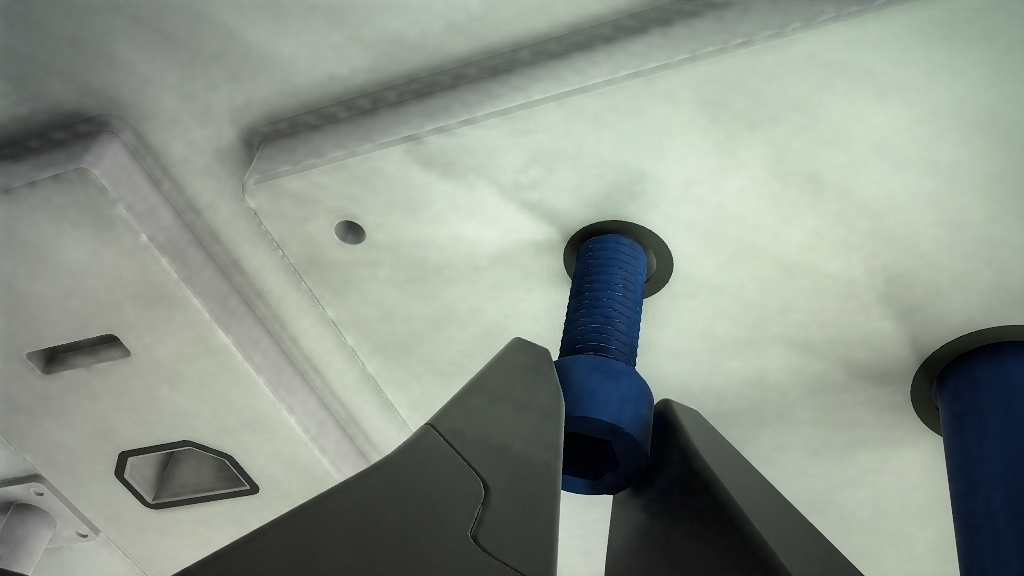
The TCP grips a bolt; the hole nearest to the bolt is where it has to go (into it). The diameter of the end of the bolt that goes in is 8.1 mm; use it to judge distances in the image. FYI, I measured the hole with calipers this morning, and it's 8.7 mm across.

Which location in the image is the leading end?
(611, 260)
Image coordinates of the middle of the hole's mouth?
(617, 262)
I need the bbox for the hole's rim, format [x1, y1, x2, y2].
[580, 233, 656, 290]
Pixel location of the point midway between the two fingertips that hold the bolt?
(590, 398)
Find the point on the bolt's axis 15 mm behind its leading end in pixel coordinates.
(597, 357)
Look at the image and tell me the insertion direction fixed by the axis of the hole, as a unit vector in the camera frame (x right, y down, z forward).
[0.16, -0.68, 0.71]
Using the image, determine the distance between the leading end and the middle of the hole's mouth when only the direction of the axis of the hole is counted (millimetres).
1 mm
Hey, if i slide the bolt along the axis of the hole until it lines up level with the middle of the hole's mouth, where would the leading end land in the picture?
(613, 251)
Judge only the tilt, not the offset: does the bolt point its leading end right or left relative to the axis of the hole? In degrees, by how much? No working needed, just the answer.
0°
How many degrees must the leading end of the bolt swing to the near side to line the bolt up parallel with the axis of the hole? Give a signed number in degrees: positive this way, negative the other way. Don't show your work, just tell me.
-1
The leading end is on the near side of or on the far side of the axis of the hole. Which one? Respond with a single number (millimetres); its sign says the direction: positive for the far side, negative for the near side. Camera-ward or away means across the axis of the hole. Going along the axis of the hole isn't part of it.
-2
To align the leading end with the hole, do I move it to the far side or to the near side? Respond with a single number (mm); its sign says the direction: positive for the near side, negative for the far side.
-2
